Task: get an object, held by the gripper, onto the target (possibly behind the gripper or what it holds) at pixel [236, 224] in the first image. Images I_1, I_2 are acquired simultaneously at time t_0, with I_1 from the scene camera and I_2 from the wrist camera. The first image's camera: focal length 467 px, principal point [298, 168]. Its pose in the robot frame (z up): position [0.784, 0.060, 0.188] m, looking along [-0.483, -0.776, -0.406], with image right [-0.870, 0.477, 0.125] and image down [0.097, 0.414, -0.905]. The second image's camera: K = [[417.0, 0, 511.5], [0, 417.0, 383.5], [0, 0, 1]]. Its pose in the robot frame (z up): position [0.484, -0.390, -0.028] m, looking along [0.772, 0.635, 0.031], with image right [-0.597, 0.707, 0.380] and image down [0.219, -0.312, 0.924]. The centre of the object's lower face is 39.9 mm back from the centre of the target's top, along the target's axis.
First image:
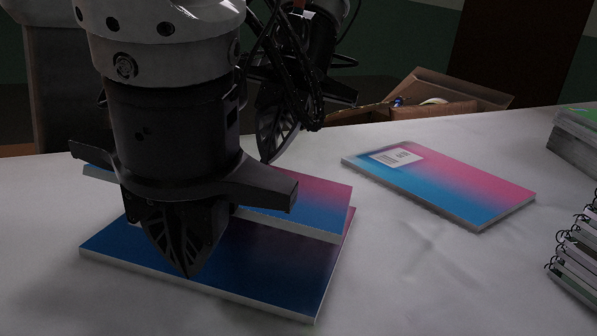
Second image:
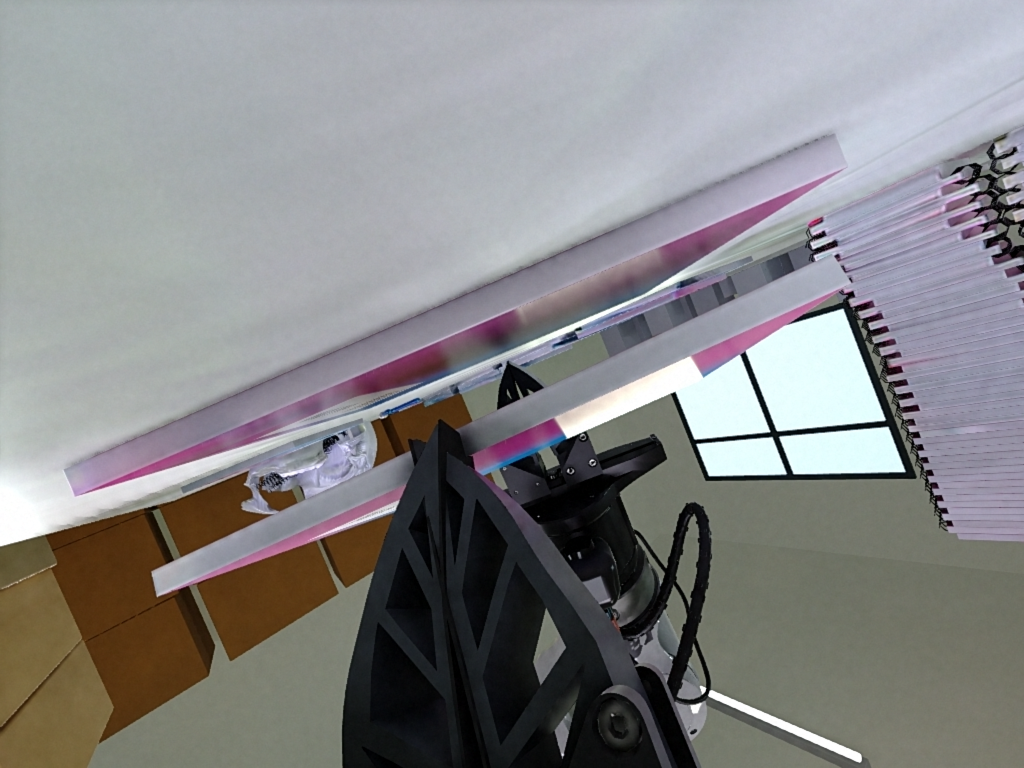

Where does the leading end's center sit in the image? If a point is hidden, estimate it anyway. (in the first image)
[239, 185]

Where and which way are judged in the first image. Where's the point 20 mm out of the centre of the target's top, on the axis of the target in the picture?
[238, 205]

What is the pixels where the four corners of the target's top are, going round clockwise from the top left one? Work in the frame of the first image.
[77, 246], [187, 165], [356, 207], [315, 318]

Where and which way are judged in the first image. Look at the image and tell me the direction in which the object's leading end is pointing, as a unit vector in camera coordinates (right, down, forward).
[-0.22, 0.95, 0.20]

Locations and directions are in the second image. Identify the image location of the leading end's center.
[514, 435]

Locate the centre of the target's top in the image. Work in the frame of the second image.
[481, 352]

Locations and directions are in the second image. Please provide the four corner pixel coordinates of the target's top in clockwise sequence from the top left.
[72, 497], [851, 165], [644, 294], [370, 408]

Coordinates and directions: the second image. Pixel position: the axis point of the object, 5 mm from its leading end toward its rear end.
[519, 446]

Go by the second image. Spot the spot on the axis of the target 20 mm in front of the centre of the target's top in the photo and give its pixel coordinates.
[498, 394]

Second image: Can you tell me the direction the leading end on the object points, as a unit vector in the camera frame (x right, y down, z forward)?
[-0.39, -0.90, 0.20]

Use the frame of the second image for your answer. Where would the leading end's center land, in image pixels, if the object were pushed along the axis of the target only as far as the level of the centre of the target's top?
[480, 352]

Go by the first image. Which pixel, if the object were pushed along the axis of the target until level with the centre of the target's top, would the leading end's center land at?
[236, 224]

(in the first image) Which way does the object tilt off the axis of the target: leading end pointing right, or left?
left

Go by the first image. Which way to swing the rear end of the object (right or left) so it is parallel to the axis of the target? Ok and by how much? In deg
left, 7 degrees

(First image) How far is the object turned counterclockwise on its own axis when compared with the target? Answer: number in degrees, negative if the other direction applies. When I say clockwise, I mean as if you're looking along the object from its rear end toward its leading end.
+5

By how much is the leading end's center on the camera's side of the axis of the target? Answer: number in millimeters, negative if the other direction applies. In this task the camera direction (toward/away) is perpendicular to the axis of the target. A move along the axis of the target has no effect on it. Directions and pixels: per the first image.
-0.6

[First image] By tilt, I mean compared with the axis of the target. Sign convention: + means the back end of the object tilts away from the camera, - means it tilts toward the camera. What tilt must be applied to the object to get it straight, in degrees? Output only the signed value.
-12

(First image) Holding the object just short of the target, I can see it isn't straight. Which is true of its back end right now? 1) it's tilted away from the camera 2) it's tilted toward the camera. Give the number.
1

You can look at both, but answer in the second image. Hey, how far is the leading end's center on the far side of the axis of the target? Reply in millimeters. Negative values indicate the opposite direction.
-0.3
